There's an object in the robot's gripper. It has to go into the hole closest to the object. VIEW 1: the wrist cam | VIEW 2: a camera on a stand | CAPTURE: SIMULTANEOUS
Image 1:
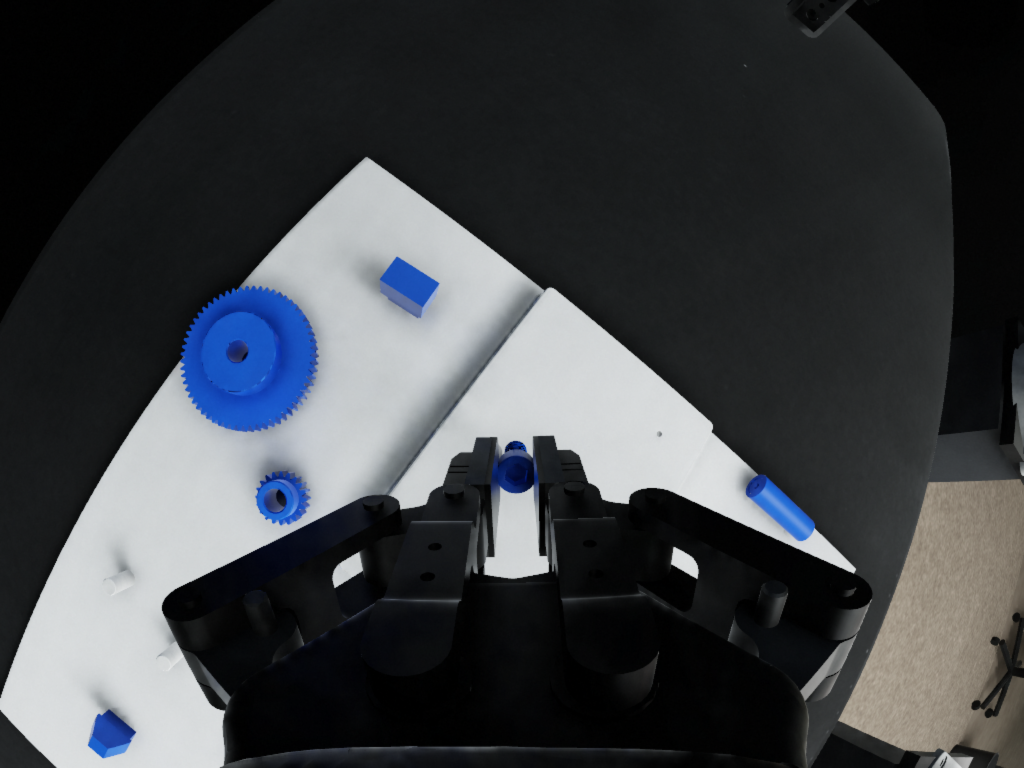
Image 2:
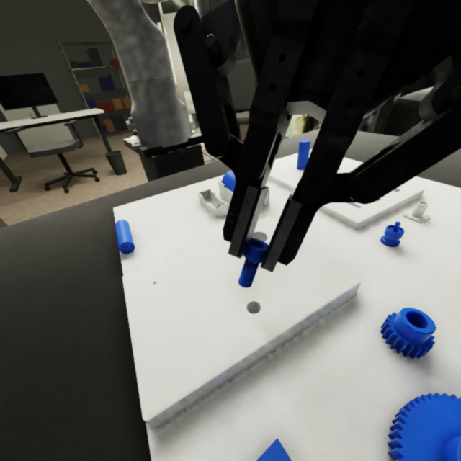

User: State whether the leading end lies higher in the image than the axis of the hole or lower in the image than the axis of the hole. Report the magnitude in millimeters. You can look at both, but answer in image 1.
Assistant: higher, 0.4 mm
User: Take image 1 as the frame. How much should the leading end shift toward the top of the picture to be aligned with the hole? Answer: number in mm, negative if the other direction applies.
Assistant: -0.4
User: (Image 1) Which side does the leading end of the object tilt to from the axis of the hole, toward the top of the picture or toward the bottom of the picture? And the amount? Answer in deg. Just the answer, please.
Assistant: up, 16°
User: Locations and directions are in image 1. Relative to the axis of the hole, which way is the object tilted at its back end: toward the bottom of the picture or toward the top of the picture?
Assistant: down
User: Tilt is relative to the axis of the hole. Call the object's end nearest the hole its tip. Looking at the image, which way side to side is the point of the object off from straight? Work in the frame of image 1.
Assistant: Right
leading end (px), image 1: (515, 451)
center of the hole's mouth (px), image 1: (491, 452)
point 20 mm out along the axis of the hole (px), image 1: (501, 452)
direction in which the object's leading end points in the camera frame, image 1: [0.00, -0.13, 0.99]
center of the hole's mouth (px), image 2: (253, 307)
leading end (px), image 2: (244, 283)
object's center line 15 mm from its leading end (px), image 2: (251, 263)
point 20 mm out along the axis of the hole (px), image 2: (252, 287)
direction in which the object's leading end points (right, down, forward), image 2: [-0.23, 0.87, 0.44]
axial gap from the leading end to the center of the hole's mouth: 22.2 mm
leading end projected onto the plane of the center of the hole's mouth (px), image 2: (246, 305)
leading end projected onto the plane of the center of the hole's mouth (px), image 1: (502, 451)
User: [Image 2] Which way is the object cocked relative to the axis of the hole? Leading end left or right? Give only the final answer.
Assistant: left
